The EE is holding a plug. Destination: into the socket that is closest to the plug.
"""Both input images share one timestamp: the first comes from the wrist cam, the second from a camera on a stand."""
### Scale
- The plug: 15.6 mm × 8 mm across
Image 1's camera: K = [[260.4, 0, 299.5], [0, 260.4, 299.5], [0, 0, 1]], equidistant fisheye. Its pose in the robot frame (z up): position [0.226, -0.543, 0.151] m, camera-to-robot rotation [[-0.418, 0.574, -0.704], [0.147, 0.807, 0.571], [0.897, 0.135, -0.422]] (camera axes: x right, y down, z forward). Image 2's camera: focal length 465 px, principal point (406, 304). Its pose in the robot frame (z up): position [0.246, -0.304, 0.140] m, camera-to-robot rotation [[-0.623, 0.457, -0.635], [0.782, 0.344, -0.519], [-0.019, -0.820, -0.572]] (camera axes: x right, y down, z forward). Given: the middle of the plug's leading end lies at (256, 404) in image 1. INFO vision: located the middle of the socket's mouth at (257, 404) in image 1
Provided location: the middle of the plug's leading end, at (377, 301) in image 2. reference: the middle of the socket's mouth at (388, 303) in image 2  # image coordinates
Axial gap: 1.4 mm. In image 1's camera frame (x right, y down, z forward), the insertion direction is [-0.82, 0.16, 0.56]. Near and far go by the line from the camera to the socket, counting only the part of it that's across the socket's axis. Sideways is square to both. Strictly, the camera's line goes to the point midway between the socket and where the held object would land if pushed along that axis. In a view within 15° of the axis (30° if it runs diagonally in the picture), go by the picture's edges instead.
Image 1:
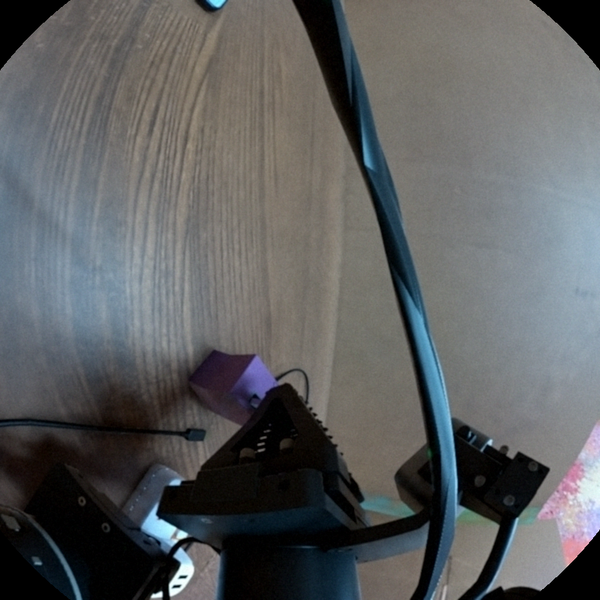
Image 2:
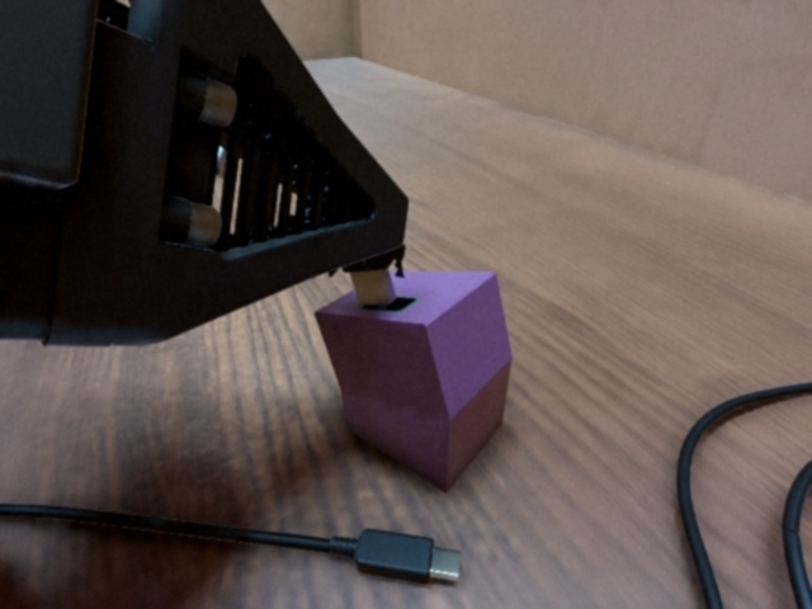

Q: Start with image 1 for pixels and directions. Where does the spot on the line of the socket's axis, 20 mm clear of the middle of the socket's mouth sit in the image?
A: (278, 407)
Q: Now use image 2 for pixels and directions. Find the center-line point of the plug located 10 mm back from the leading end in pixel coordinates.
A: (369, 271)
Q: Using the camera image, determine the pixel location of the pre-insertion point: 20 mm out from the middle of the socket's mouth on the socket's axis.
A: (371, 242)
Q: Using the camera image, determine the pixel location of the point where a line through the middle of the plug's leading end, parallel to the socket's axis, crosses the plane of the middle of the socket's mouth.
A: (378, 305)
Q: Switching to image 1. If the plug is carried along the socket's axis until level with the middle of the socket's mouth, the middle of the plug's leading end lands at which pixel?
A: (254, 404)
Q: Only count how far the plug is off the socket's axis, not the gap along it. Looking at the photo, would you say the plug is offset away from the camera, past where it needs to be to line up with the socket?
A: No
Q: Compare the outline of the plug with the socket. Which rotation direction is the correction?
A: Clockwise
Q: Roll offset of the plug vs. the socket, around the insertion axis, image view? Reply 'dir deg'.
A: ccw 11
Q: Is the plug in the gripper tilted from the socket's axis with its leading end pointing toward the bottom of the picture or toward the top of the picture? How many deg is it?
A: 0 deg
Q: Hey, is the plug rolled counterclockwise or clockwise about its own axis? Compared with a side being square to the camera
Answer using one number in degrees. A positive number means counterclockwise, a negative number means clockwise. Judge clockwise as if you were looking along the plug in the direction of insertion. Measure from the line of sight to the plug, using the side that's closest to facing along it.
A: -21
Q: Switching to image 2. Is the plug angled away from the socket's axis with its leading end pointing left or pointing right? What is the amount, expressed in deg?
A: 0 deg
